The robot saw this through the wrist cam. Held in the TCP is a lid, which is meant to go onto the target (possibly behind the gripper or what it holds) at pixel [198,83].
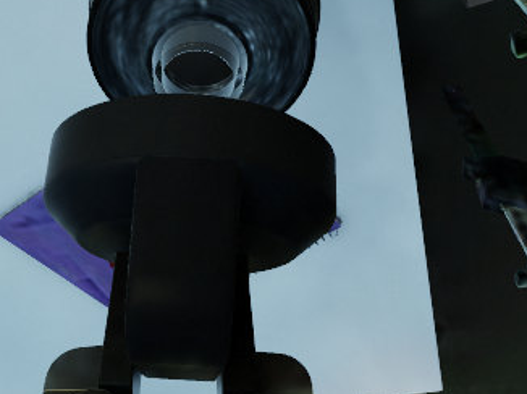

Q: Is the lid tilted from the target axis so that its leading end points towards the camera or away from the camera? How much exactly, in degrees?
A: Towards, 26 degrees
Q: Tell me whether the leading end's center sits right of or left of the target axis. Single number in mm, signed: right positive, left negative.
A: 0.6
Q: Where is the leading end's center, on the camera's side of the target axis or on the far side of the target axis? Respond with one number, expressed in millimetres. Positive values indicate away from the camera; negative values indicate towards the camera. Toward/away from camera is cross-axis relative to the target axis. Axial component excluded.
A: 3.7
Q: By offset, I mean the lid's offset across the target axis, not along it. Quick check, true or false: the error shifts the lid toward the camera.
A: False
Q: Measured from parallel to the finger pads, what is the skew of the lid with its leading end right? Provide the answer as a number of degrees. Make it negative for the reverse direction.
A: 2
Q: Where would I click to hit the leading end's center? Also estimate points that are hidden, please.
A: (193, 163)
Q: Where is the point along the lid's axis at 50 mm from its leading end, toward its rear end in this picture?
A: (180, 356)
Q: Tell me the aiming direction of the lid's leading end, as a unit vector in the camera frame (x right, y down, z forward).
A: [0.05, -0.91, 0.41]
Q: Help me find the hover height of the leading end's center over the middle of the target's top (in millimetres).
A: 34.2 mm
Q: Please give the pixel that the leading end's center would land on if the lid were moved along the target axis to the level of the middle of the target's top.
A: (199, 93)
